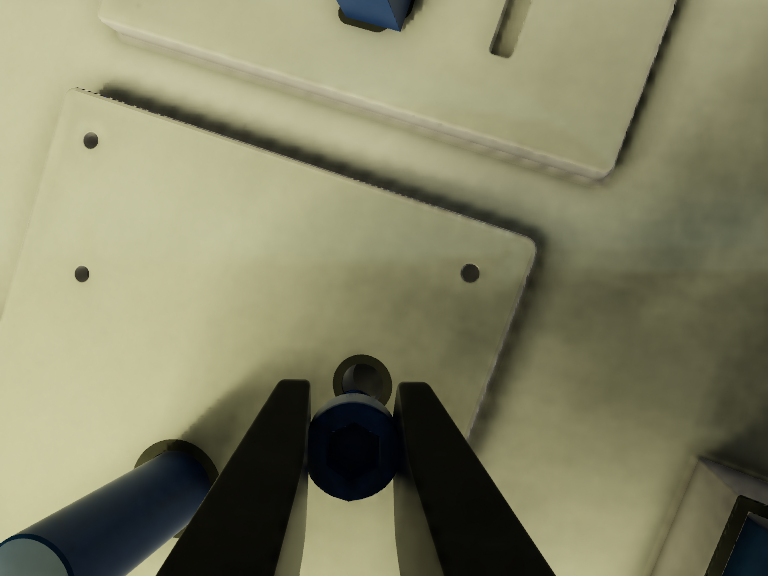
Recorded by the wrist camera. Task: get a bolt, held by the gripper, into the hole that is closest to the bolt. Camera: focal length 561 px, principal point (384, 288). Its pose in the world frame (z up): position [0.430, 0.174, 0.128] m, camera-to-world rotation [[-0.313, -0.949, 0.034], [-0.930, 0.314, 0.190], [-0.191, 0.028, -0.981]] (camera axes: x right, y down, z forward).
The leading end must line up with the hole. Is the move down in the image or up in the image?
up
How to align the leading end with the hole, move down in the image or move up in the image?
up
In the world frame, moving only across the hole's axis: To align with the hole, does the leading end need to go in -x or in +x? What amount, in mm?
+x, 2 mm
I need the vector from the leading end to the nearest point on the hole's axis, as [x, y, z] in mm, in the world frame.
[2.3, 1.6, 0.0]
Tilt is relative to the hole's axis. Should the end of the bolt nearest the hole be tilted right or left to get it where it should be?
right
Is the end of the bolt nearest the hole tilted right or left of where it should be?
left
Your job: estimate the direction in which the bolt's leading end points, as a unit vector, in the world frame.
[0.01, 0.25, -0.97]
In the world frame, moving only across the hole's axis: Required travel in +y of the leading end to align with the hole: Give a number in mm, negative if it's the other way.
2
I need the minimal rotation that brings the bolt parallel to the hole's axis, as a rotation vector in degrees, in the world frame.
[-14, 0, 0]
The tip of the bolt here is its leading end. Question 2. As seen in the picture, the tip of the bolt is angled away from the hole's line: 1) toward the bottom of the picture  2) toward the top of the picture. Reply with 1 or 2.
1
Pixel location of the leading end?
(354, 412)
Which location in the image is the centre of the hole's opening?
(362, 384)
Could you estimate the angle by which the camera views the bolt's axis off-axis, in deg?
10°
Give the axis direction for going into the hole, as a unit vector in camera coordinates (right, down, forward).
[0.19, -0.03, 0.98]
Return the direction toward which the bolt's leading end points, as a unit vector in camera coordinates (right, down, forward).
[-0.05, 0.04, 1.00]
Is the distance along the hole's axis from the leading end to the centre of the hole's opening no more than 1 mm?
no
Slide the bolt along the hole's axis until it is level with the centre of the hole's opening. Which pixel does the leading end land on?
(372, 393)
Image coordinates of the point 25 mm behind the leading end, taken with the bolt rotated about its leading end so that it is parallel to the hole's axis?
(309, 457)
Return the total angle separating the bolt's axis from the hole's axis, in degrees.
14°
